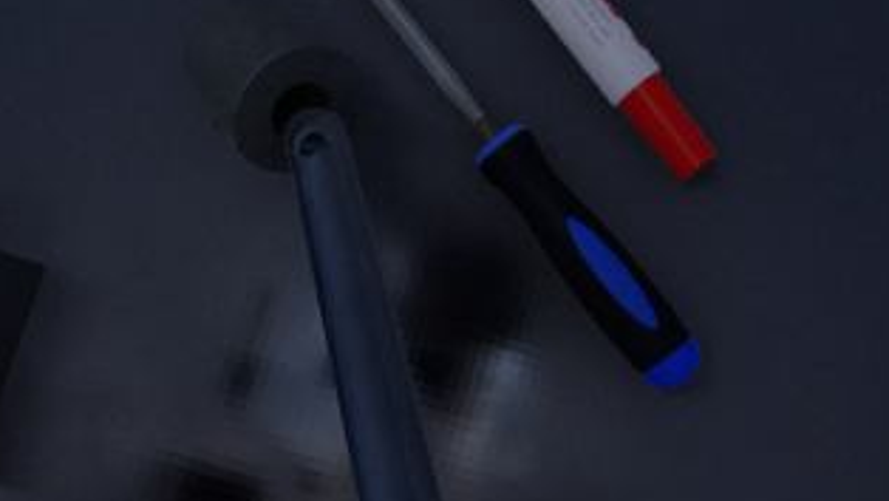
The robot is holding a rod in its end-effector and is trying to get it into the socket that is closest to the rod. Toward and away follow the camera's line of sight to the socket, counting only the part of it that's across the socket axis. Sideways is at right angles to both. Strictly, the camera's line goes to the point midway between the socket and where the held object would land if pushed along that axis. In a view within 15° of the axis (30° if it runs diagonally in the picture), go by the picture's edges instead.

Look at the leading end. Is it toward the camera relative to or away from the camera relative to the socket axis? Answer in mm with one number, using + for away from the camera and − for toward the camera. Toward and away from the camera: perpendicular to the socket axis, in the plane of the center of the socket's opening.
0.6

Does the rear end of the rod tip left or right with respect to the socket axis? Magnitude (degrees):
Left, 19.3°

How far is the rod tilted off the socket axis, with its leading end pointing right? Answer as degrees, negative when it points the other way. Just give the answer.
19.3
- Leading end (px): (314, 131)
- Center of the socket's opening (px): (301, 112)
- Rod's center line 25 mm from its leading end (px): (331, 207)
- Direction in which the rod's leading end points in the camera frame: [-0.25, -0.77, 0.59]
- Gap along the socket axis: 6.9 mm
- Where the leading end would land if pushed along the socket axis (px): (300, 116)
